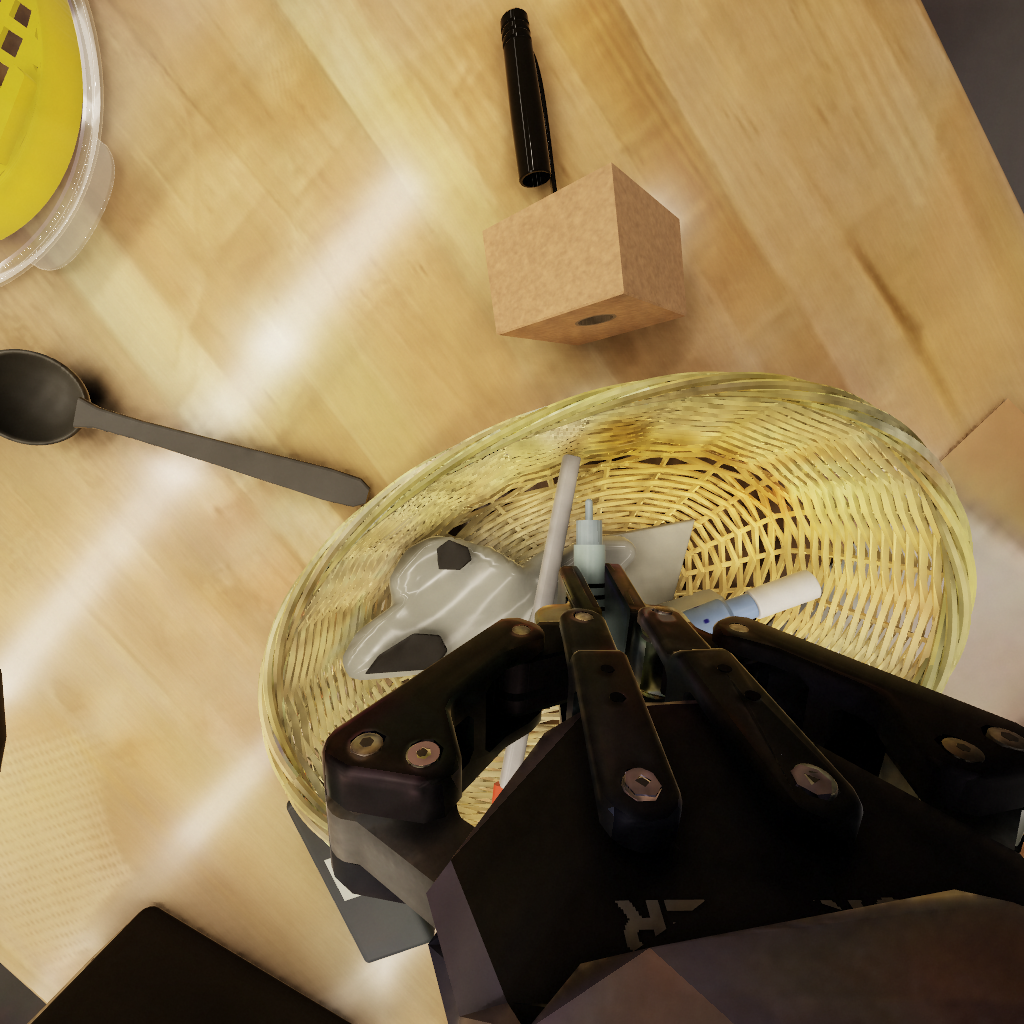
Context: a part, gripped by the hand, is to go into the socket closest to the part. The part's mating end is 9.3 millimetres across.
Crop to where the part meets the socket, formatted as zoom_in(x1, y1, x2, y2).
zoom_in(420, 290, 760, 630)
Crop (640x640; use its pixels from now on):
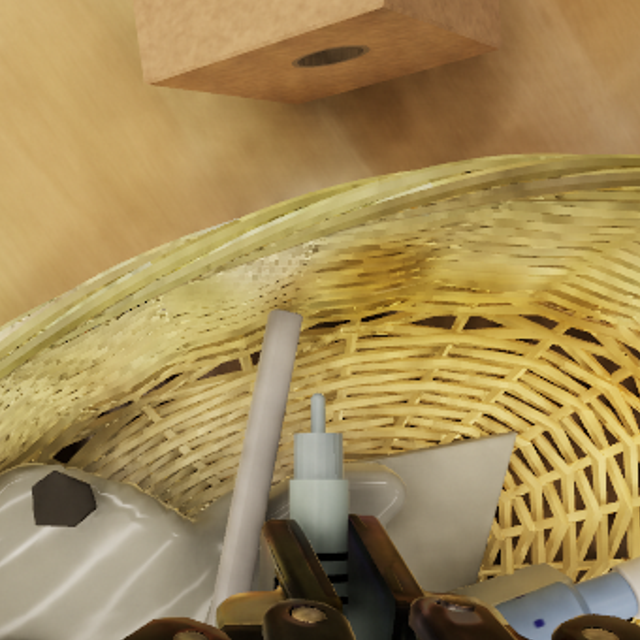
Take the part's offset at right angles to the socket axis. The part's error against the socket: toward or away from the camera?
Away
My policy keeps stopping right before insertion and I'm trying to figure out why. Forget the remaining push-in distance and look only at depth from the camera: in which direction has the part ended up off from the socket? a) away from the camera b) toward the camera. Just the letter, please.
a
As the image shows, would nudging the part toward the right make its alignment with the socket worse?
No
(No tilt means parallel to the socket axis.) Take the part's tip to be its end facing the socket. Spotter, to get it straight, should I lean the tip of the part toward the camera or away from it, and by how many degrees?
Toward the camera, 15°
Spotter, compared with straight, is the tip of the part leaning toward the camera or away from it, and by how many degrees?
Away from the camera, 15°
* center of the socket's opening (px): (330, 56)
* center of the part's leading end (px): (317, 392)
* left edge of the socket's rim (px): (297, 63)
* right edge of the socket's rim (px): (364, 50)
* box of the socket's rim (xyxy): [297, 47, 363, 66]
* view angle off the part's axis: 84°
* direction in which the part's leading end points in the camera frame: [0.00, -1.00, 0.08]
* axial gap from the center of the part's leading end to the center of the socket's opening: 59.6 mm
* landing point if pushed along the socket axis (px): (280, 70)
